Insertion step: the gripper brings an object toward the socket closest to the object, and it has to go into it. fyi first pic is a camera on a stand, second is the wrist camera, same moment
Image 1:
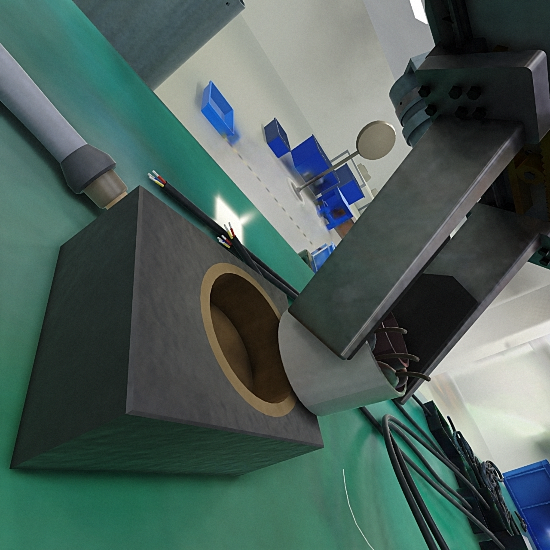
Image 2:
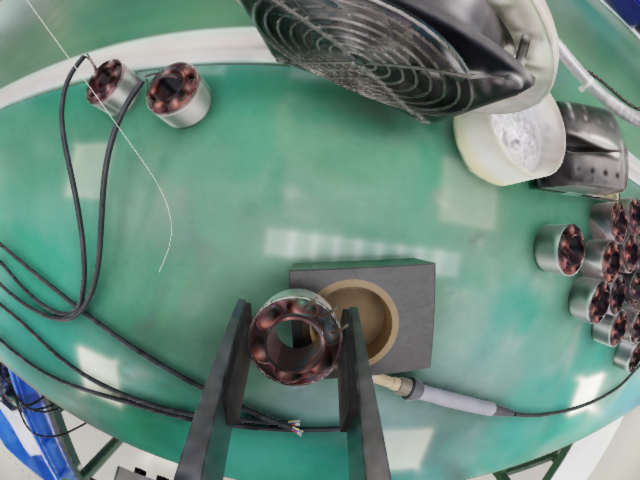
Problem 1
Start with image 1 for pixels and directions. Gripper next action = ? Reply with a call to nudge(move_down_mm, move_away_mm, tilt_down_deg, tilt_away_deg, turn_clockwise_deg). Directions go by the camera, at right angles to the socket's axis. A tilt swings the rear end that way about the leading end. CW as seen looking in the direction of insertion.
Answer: nudge(-17.1, -26.8, -4, 4, 0)

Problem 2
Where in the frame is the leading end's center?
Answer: [308, 359]

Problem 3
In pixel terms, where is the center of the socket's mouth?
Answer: [256, 334]

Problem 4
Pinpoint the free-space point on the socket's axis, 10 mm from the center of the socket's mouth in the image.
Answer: [279, 322]

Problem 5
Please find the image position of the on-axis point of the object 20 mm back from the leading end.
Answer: [351, 344]

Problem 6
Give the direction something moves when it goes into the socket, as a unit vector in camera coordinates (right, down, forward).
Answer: [-0.82, 0.45, 0.34]

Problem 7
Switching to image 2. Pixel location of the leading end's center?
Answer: [297, 327]

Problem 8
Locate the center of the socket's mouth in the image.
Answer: [351, 327]

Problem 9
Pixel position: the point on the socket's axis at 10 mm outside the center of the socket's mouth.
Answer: [354, 333]

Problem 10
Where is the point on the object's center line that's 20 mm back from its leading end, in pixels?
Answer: [295, 336]

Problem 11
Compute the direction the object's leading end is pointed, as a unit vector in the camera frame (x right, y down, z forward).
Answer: [-0.04, 0.08, 1.00]

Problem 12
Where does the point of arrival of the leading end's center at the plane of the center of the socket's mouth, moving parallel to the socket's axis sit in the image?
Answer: [297, 325]

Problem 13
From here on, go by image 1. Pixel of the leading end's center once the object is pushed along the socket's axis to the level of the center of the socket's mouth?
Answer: [300, 363]

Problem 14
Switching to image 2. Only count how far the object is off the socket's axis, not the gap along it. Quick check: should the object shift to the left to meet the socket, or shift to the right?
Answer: It should shift to the right.

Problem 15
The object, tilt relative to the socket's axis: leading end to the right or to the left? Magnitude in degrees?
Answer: 2.0° left

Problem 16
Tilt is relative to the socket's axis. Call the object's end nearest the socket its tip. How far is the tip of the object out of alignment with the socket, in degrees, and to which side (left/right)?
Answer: 2.0 degrees, left

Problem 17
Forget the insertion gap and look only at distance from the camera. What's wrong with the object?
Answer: Too close to the camera.

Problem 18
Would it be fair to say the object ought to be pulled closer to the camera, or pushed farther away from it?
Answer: pushed
